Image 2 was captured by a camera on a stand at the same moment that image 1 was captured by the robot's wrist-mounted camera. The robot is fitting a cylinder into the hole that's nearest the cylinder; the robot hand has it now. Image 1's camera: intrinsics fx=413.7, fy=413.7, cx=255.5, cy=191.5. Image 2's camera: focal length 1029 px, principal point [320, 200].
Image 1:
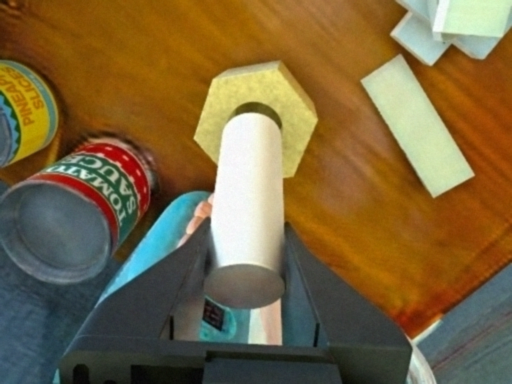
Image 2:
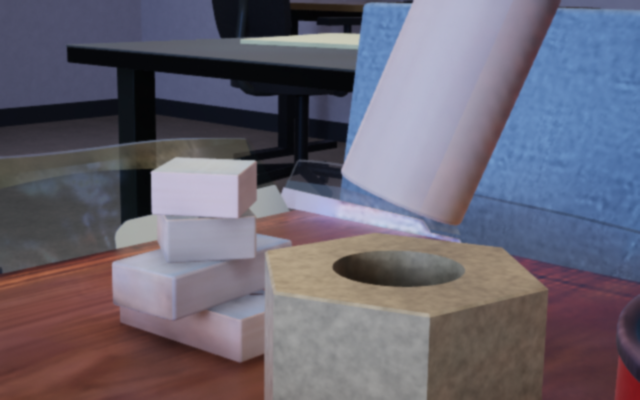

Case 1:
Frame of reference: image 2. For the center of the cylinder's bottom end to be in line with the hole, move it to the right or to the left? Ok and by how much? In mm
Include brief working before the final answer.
Leading end at [399, 199], hole at [398, 267]
Gap along the axis ≈ 16.4 mm
Pushed straight in, it lands at [397, 267]
Its miss has a component of 1.1 px to the left
Scale that way ≈ 4.28 px/mm
Offset = 1.1 / 4.28 = 0.3 mm
Answer: right, 0.3 mm
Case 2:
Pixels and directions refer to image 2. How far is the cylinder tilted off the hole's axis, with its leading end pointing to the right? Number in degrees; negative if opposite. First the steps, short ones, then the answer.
Leading end at [399, 199]
30 mm back along its center line: [452, 79]
If it were straight, that would be at [403, 68]
The difference has a component of 49.9 px to the right
At about 4.44 px/mm, that's 49.9 / 4.44 = 11.2 mm
Its rear end leans asin(11.2 / 30) = 22° that way, so its leading end points to the left
Answer: -22
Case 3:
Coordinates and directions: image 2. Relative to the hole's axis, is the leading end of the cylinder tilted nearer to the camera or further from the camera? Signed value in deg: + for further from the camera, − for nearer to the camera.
-5
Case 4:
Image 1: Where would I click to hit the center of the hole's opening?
[254, 129]
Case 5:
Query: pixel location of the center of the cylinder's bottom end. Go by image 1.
[251, 136]
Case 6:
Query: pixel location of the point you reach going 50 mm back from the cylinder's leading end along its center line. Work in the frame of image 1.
[250, 206]
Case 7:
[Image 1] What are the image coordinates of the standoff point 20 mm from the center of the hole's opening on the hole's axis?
[251, 139]
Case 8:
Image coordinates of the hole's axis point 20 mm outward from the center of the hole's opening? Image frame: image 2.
[401, 183]
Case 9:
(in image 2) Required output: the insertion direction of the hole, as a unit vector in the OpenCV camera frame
[-0.01, 0.98, 0.21]
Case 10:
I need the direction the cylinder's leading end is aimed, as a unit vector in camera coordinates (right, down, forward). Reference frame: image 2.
[-0.39, 0.91, 0.14]
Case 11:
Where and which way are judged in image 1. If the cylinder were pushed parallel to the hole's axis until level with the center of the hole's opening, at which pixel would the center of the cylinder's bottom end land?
[254, 129]
